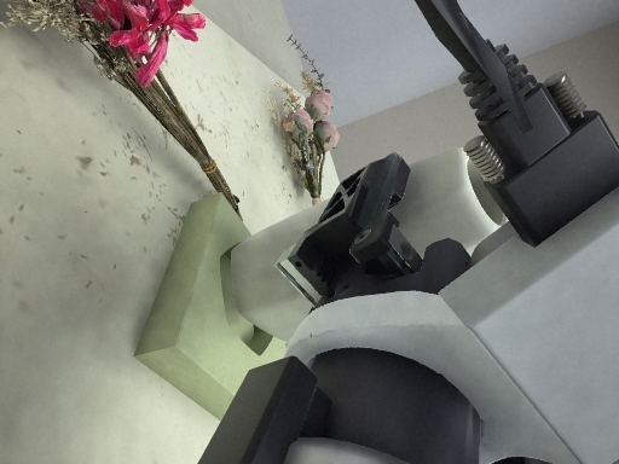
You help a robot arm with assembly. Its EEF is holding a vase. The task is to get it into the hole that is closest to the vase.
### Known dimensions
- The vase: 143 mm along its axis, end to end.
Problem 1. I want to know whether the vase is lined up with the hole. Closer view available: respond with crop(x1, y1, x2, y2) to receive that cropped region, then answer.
crop(160, 104, 520, 464)
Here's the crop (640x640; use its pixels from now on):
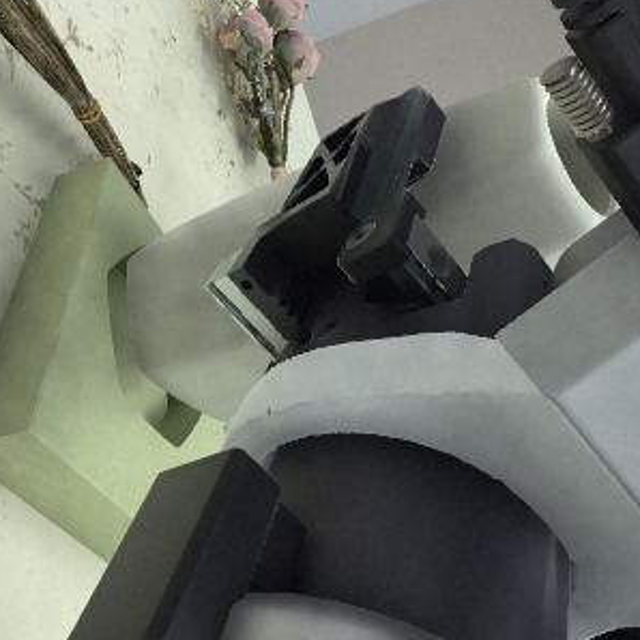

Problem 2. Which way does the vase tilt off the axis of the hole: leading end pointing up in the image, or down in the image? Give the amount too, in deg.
5.1° down

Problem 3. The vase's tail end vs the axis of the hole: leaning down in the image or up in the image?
Up

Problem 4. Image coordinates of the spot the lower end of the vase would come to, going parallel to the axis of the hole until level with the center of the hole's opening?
(164, 329)

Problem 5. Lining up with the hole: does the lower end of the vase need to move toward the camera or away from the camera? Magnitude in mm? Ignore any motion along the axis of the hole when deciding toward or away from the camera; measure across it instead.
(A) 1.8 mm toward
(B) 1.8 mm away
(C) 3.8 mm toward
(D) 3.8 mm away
C

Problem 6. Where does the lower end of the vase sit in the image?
(206, 318)

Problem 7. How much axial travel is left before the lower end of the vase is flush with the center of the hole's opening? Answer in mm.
17.4 mm

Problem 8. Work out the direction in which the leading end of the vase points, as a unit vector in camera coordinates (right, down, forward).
[-0.67, 0.35, 0.65]

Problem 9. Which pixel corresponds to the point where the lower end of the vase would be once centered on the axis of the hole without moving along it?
(205, 329)

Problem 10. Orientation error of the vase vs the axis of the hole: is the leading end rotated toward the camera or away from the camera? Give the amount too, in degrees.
25.7° away

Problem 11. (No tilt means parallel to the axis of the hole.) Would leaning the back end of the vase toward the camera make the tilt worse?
Yes

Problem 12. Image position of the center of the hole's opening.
(162, 341)
